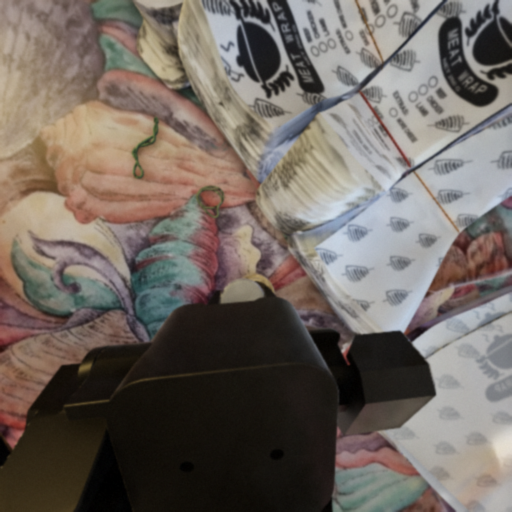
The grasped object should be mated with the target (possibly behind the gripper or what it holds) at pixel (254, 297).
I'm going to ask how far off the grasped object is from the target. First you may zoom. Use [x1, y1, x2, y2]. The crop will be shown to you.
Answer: [180, 250, 300, 370]
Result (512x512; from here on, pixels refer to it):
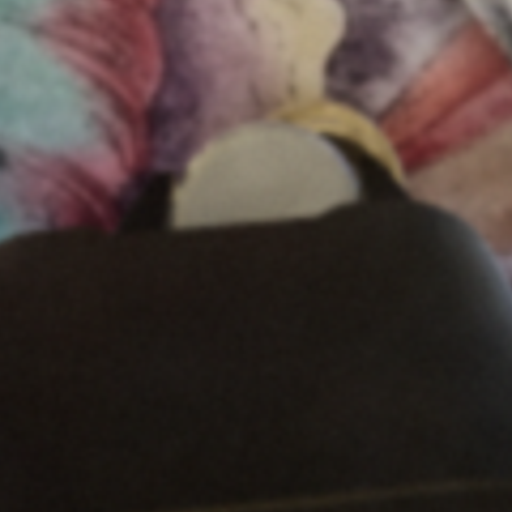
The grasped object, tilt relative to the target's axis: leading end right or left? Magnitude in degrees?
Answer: left, 0.5°
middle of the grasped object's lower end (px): (268, 212)
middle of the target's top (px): (319, 200)
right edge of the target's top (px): (398, 199)
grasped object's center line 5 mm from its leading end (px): (268, 219)
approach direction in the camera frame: [-0.05, -0.04, 1.00]
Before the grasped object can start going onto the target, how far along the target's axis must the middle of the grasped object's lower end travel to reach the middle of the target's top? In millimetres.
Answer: Unclear when looking along the axis: probably 0 to 11 mm. A side view would settle it.
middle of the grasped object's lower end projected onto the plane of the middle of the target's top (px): (268, 209)
